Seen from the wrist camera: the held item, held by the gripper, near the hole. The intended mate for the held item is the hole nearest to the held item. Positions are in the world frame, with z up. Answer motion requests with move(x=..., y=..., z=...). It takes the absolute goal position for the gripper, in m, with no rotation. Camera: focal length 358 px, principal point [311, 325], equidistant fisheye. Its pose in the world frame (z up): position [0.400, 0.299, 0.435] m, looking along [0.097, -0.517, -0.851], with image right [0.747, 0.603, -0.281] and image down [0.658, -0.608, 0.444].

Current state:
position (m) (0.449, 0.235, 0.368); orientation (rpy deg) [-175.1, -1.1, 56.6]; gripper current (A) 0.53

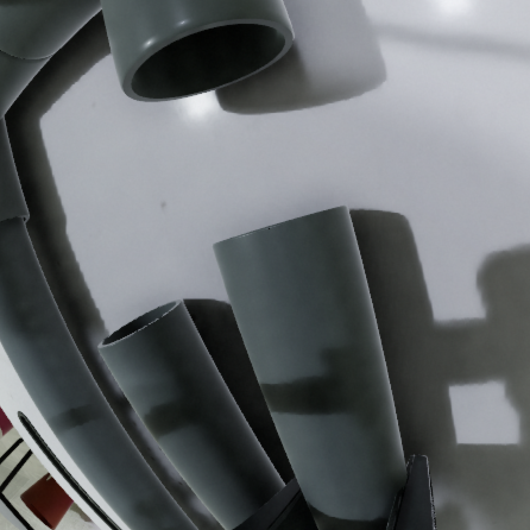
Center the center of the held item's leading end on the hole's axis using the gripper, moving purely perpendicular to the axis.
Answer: move(x=0.448, y=0.233, z=0.372)
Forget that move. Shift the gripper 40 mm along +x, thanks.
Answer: move(x=0.489, y=0.235, z=0.368)
